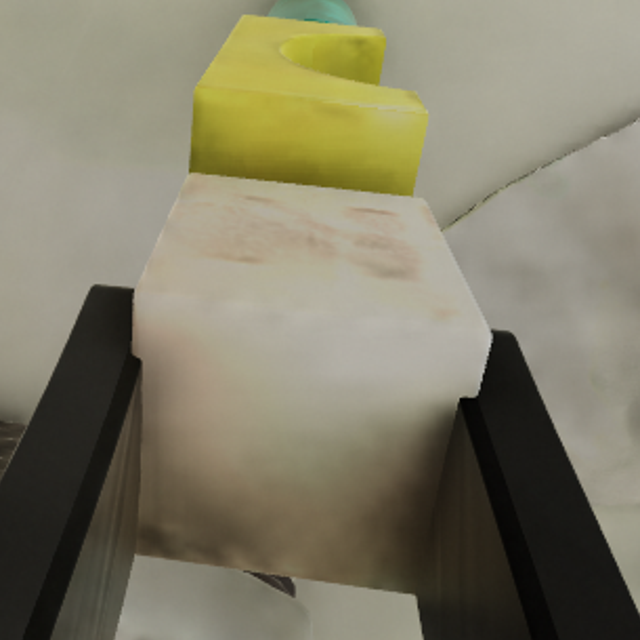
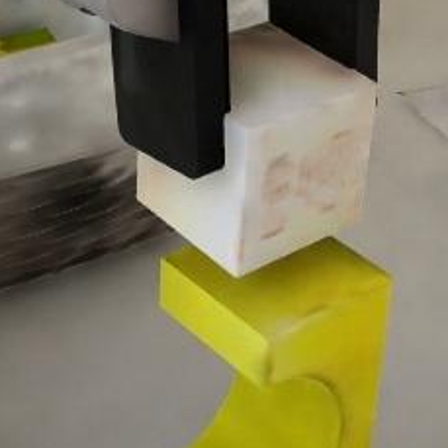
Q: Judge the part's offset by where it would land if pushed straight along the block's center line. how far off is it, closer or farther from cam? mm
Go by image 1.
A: farther, 8 mm
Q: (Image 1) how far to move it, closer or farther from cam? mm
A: closer, 8 mm
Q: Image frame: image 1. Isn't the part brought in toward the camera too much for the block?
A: No
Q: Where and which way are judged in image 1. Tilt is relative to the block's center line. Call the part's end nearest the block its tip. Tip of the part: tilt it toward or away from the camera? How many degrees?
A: Toward, 2°
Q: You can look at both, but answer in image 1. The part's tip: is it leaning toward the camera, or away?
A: away
